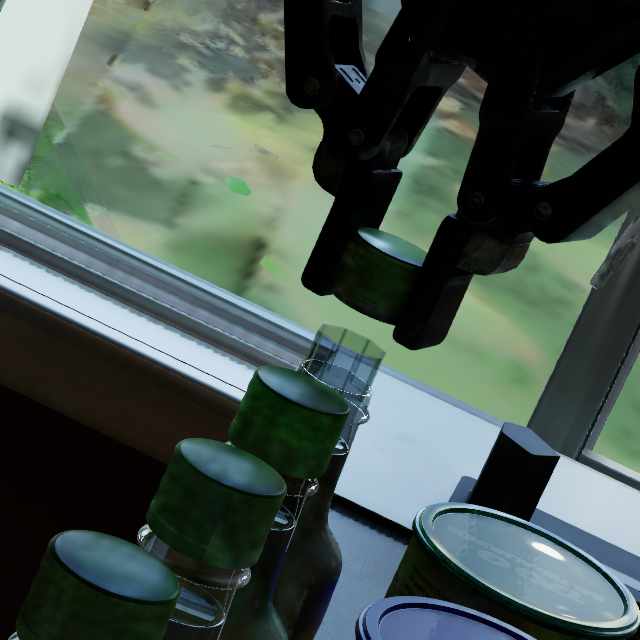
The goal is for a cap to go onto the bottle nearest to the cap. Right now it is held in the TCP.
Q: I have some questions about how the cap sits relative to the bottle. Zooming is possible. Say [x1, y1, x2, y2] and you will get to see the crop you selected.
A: [290, 220, 460, 390]
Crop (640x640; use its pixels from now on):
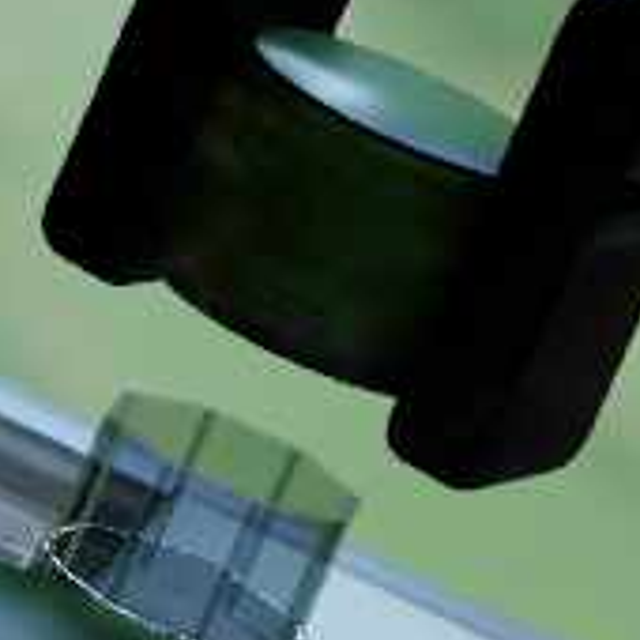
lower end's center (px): (307, 320)
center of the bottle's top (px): (234, 456)
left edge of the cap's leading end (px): (145, 247)
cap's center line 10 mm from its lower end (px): (362, 198)
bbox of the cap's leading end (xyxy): [144, 237, 469, 404]
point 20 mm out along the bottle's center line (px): (342, 211)
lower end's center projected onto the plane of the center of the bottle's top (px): (248, 454)
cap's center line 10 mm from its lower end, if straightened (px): (361, 197)
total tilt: 1°
